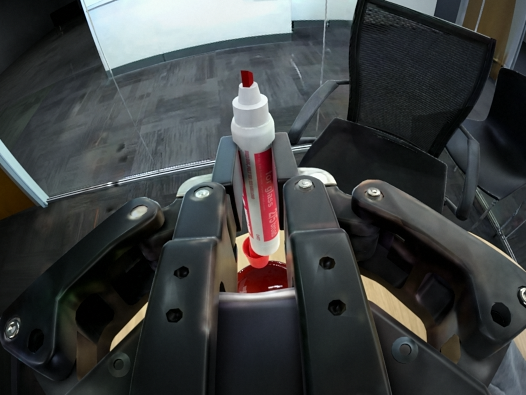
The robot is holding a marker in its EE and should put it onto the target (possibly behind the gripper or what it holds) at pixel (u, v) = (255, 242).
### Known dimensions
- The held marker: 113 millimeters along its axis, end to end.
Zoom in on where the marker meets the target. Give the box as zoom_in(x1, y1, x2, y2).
zoom_in(200, 190, 300, 290)
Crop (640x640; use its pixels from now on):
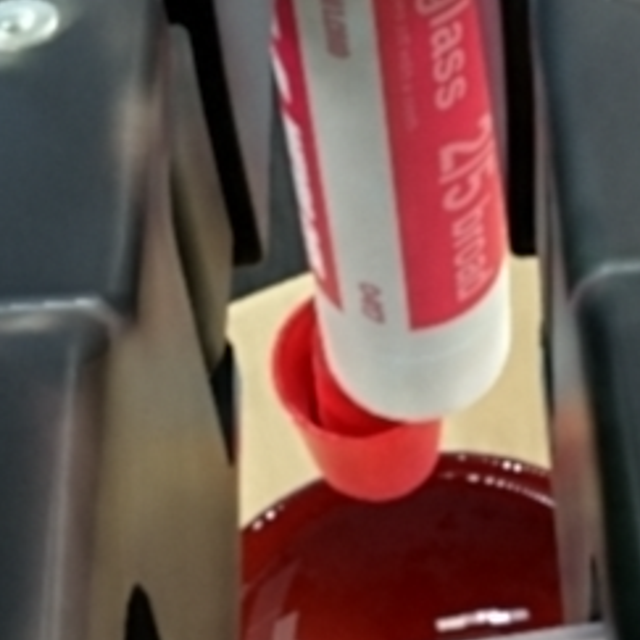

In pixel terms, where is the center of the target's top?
[354, 337]

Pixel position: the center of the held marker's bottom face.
[417, 343]

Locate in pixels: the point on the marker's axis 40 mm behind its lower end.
[390, 92]

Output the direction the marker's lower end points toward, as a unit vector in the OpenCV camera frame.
[0.06, 0.65, 0.76]

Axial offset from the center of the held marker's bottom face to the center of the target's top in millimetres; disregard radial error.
2.9 mm

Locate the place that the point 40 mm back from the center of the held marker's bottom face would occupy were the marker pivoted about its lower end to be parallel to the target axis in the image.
[386, 121]

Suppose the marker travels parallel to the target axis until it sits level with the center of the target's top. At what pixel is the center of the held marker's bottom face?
[419, 356]

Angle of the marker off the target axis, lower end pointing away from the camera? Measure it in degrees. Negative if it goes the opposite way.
-4

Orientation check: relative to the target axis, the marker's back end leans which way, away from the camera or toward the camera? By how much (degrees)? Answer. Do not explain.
away, 4°

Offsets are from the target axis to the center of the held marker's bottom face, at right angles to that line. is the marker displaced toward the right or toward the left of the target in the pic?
toward the right

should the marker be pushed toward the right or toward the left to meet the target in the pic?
toward the left

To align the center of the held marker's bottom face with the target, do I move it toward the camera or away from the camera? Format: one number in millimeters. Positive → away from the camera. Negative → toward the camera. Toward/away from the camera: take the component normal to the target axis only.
3.5

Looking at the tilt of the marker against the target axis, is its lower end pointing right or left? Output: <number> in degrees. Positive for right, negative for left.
-1

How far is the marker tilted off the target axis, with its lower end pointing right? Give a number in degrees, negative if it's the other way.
-1

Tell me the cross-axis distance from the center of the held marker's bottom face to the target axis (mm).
7.1 mm
